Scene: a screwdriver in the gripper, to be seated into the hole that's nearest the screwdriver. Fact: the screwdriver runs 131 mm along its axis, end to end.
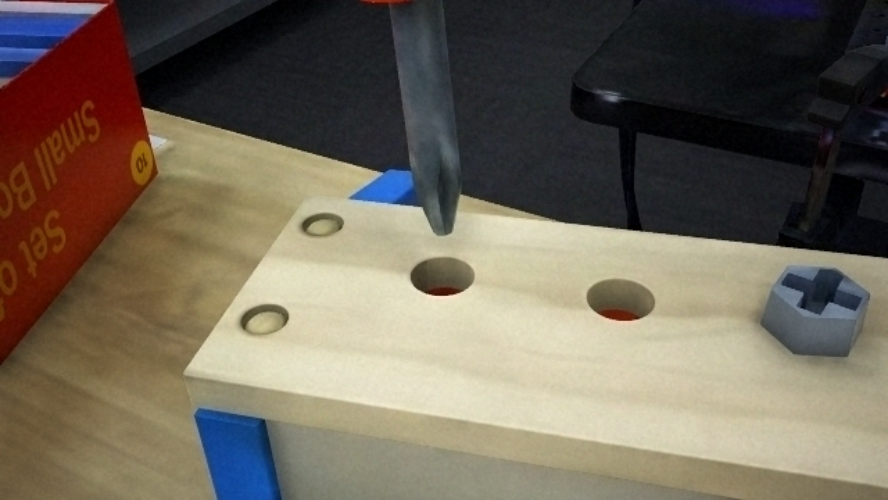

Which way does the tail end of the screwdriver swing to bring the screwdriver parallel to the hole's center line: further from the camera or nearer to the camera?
nearer

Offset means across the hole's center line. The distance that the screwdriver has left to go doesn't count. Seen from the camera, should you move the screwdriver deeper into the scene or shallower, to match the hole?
Deeper

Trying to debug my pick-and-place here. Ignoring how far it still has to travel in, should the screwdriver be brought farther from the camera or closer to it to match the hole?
Farther

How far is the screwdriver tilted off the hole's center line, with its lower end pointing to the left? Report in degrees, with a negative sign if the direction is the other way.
-4

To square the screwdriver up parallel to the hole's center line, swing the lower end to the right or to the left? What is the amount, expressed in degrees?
4° left

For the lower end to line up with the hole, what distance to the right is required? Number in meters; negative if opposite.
-0.0006
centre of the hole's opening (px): (442, 275)
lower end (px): (443, 232)
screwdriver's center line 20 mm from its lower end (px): (433, 147)
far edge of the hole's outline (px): (442, 256)
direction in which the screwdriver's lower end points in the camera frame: [0.11, 0.88, 0.46]
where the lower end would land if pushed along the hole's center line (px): (445, 282)
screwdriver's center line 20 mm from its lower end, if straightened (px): (440, 152)
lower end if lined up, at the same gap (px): (440, 226)
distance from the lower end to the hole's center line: 0.0026 m
